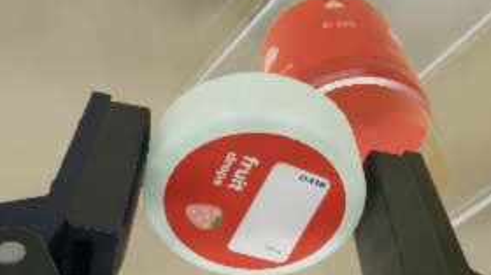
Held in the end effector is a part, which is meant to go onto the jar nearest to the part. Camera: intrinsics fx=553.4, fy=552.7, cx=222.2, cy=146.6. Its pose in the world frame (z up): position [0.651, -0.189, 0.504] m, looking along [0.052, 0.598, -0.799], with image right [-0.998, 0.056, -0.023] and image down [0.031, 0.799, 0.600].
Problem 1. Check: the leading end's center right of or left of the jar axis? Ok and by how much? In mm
left, 29.2 mm
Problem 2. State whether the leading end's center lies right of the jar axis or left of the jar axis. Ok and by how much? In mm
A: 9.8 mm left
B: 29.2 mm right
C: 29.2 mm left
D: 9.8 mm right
C
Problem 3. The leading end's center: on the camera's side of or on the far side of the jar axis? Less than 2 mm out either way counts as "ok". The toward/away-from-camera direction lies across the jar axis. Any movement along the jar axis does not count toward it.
camera's side
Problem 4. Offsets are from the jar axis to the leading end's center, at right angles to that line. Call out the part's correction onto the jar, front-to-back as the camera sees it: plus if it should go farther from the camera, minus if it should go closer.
+17.0 mm
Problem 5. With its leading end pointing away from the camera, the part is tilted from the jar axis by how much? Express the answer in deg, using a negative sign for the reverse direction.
1
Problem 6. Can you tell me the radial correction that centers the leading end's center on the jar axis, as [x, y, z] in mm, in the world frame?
[-31.5, 12.2, 0.0]
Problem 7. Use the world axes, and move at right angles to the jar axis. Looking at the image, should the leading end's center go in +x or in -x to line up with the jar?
-x
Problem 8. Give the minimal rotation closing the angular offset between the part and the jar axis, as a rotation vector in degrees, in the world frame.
[-1, 0, 0]
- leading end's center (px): (252, 162)
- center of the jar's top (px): (363, 185)
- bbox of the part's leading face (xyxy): [150, 71, 355, 235]
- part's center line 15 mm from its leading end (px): (253, 198)
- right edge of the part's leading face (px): (356, 146)
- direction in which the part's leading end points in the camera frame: [0.03, -0.58, 0.81]
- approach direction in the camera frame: [0.02, -0.60, 0.80]
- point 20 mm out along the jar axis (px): (378, 236)
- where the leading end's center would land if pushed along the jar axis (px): (252, 155)
